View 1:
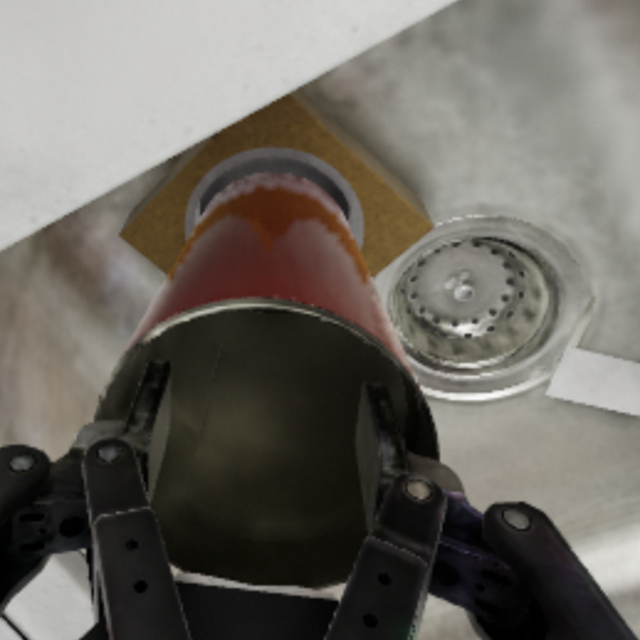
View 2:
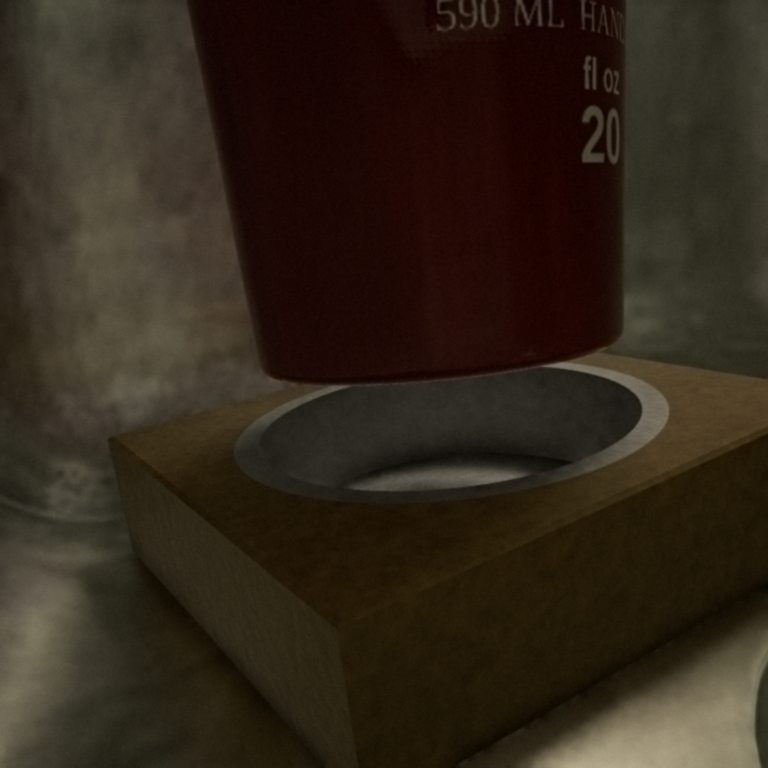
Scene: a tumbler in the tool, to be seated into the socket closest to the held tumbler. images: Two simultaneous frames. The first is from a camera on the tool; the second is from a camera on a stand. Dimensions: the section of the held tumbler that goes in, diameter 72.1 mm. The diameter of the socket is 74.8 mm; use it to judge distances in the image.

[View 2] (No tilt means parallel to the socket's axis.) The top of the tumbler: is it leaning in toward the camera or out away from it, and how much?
Out away from the camera, 6 degrees
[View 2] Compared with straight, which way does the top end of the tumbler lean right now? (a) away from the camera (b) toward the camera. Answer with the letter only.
a
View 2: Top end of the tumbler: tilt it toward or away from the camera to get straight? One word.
toward
